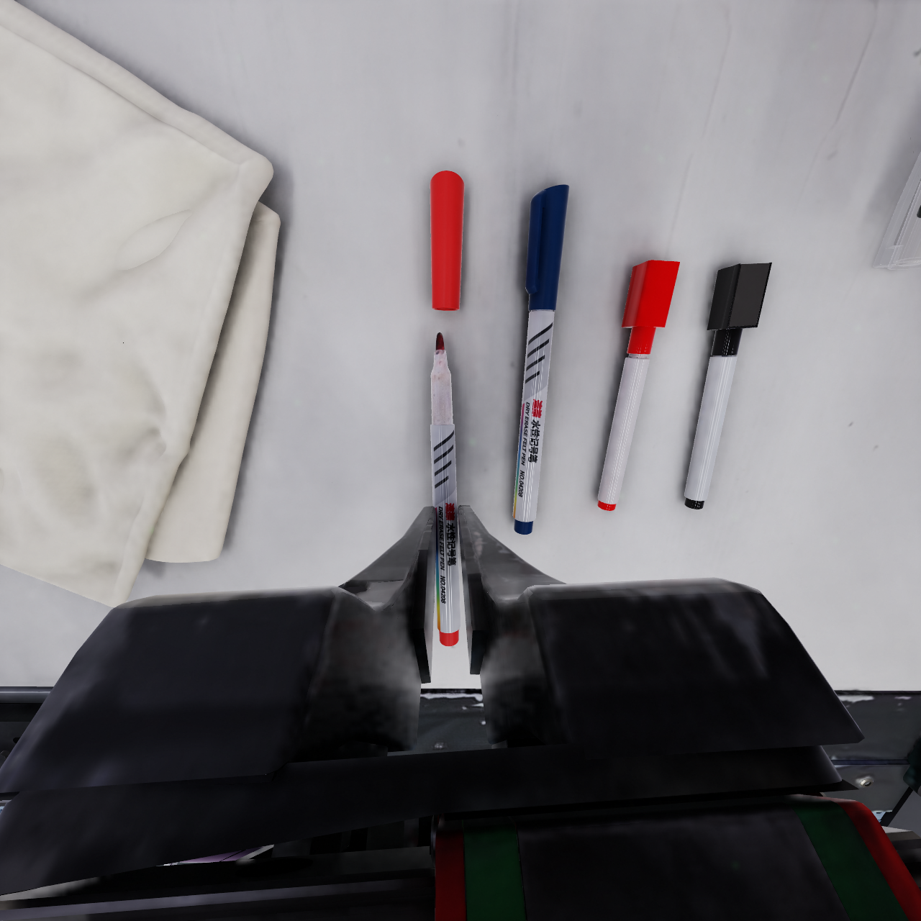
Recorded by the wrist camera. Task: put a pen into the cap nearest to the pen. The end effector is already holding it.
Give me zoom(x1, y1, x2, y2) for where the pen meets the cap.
zoom(360, 280, 500, 420)
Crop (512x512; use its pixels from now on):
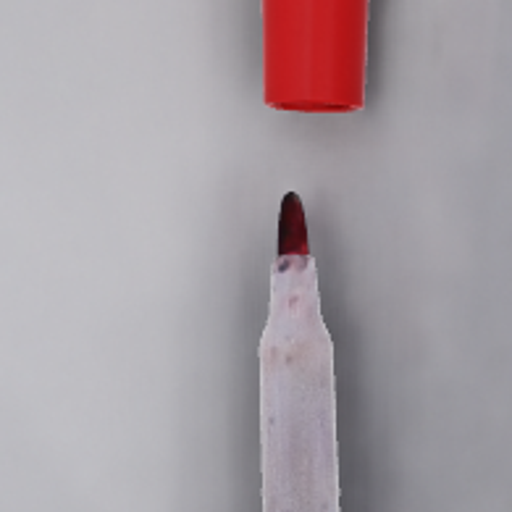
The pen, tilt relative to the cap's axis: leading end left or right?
Left
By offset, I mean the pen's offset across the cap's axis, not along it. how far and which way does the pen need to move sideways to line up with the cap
2.4 mm right
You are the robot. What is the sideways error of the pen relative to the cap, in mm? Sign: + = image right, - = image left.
-2.4 mm
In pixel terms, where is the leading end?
(291,192)
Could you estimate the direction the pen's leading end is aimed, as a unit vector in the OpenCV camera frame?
[-0.02, -0.99, -0.17]
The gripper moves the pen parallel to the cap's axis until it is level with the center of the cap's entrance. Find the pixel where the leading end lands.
(291,104)
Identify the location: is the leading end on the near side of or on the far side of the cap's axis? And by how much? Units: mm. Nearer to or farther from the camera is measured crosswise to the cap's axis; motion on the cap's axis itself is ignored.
Hard to tell from this view: probably between 10.0 mm to the near side and 2.0 mm to the far side. I'd look again from closer, or from another side.
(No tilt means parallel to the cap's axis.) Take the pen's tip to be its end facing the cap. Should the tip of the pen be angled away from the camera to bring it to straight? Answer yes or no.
no
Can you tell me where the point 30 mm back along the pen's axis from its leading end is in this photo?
(299,471)
